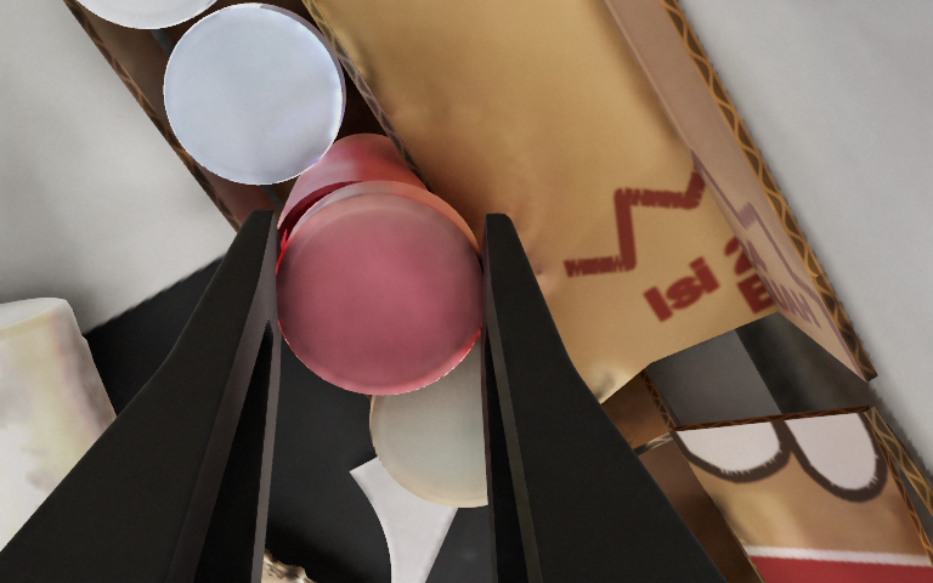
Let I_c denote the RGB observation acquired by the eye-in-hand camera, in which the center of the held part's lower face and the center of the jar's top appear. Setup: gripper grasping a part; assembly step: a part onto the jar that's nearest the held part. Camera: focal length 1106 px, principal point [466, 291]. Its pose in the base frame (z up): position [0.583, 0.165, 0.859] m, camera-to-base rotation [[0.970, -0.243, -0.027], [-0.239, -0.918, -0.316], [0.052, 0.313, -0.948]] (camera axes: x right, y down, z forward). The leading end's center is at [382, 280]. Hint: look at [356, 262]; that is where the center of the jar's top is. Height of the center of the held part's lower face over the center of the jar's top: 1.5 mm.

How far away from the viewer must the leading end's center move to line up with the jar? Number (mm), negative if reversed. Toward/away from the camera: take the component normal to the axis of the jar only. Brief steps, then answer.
Leading end at [382, 280], jar at [356, 262]
Gap along the axis ≈ 1.5 mm
Pushed straight on, it lands at [383, 276]
Its miss has a component of 11.1 px away from the viewer
Scale that way ≈ 6.37 px/mm
Offset = 11.1 / 6.37 = 1.7 mm
Final answer: -1.7

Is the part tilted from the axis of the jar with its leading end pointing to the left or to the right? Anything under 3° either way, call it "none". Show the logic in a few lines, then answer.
Leading end at [382, 280]
10 mm back along its center line: [379, 300]
If it were straight, that would be at [381, 301]
The difference has a component of 1.7 px to the left
At about 7.14 px/mm, that's 1.7 / 7.14 = 0.2 mm
Its rear end leans asin(0.2 / 10) = 1° that way, so its leading end points to the right
Final answer: none

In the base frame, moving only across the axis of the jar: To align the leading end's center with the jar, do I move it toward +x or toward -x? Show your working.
Move to the right ≈ -4.2 mm, along [0.93, -0.36, 0.00]
Move away from the viewer ≈ -1.7 mm, along [-0.36, -0.93, 0.00]
x: -4.2 × 0.93 + -1.7 × -0.36 = -3.3 mm
Final answer: -x

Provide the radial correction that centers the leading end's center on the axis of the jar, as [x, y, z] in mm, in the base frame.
[-3.3, 3.1, 0.0]

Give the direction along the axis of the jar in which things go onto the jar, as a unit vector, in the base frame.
[0.00, 0.00, -1.00]

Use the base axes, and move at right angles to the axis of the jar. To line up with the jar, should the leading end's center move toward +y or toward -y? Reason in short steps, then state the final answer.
Move to the right ≈ -4.2 mm, along [0.93, -0.36, 0.00]
Move away from the viewer ≈ -1.7 mm, along [-0.36, -0.93, 0.00]
y: -4.2 × -0.36 + -1.7 × -0.93 = 3.1 mm
Final answer: +y

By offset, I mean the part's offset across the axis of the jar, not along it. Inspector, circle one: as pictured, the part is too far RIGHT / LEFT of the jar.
Right

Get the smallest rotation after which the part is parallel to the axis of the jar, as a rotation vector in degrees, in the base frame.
[1, 1, 0]

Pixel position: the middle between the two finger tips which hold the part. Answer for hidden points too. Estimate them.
[381, 234]

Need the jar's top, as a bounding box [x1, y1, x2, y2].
[272, 182, 438, 340]

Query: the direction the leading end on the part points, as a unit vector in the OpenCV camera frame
[-0.03, -0.30, 0.95]

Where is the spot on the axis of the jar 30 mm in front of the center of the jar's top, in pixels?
[346, 332]

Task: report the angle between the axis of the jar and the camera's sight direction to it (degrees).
17°
